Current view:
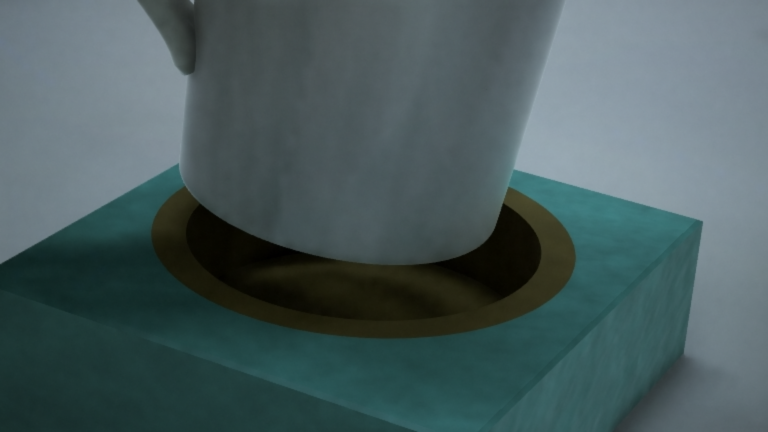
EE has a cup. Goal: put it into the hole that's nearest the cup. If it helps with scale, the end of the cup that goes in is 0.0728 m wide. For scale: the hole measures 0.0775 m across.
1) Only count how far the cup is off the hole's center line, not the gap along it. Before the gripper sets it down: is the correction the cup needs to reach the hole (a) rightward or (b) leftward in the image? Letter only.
a
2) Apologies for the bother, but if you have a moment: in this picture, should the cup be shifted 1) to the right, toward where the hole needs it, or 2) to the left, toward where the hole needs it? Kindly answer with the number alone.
1
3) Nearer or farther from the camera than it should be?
farther
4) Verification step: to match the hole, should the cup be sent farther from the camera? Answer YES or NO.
NO
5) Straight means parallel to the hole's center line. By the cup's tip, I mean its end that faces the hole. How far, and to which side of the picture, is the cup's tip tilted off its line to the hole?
7° to the left
